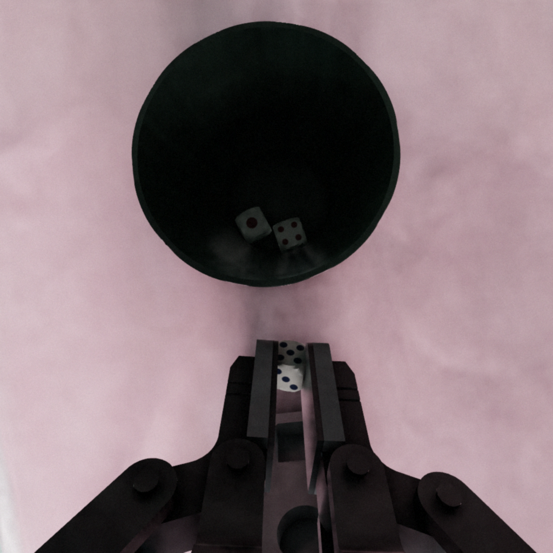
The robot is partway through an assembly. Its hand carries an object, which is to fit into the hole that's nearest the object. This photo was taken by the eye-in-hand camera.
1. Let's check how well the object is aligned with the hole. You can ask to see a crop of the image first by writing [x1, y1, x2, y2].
[200, 280, 420, 500]
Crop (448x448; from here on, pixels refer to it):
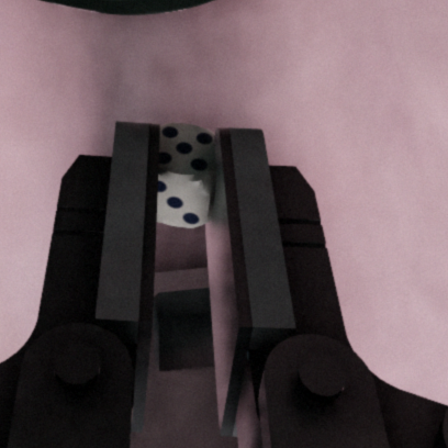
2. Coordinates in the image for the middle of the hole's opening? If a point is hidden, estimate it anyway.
(200, 326)
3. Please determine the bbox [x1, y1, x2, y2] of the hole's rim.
[153, 284, 251, 372]
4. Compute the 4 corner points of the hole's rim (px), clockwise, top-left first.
(153, 293), (242, 284), (251, 362), (154, 372)
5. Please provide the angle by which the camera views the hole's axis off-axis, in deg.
38°
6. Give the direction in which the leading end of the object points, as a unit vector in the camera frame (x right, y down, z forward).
[-0.06, 0.82, 0.57]
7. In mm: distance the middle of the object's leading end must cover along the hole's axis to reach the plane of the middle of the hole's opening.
33.1 mm
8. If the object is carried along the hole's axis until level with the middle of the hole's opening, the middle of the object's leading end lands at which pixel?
(201, 334)
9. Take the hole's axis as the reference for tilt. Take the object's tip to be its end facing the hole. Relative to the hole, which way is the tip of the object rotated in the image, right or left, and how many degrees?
Left, 11 degrees
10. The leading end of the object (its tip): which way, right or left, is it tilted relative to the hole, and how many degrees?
Left, 11°
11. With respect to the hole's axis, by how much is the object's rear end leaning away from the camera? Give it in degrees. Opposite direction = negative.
-5
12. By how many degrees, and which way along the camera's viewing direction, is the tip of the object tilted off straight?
5° away from the camera
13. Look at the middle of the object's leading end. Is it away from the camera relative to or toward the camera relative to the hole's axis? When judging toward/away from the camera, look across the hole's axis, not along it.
Toward
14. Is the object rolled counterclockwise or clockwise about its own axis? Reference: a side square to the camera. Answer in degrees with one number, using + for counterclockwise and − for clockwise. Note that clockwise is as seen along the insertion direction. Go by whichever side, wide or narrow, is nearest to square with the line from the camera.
-5
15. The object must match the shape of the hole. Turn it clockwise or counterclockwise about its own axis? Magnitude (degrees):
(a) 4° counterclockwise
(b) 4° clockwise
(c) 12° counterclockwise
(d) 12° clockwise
c
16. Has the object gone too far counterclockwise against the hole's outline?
No
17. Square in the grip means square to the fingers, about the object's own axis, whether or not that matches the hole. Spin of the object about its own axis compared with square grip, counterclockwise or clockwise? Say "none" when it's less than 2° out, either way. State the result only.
Clockwise
